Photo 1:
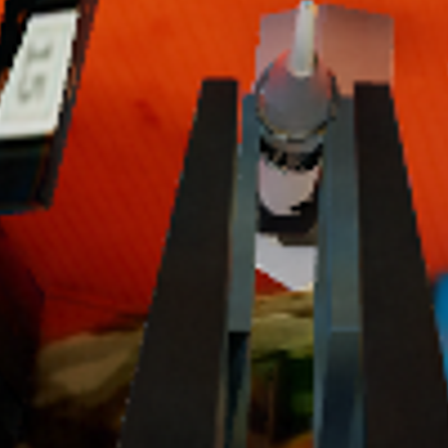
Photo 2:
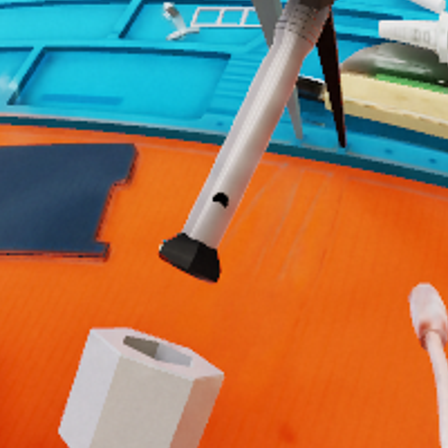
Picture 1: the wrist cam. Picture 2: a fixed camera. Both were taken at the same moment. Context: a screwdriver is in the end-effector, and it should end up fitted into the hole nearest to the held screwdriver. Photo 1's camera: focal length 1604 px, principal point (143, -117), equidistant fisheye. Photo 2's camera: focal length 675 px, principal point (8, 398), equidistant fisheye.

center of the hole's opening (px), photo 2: (158, 351)
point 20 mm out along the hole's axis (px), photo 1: (285, 194)
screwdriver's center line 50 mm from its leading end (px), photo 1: (290, 146)
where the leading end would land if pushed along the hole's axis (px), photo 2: (157, 350)
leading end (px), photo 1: (284, 194)
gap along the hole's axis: 18.2 mm
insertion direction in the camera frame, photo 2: [-0.26, 0.90, 0.34]
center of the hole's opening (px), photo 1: (298, 200)
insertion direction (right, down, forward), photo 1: [0.20, 0.24, 0.95]
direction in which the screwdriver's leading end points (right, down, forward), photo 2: [-0.39, 0.85, 0.36]
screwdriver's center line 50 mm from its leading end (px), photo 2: (285, 58)
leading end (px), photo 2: (184, 269)
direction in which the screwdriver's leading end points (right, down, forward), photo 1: [0.07, 0.31, 0.95]
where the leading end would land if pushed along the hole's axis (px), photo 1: (296, 200)

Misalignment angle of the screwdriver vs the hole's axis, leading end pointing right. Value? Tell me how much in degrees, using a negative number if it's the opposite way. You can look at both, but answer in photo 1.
-7

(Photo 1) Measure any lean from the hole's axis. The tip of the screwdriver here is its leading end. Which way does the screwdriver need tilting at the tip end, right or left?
Right

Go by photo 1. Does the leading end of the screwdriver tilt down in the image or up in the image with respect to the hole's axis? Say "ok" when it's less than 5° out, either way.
ok
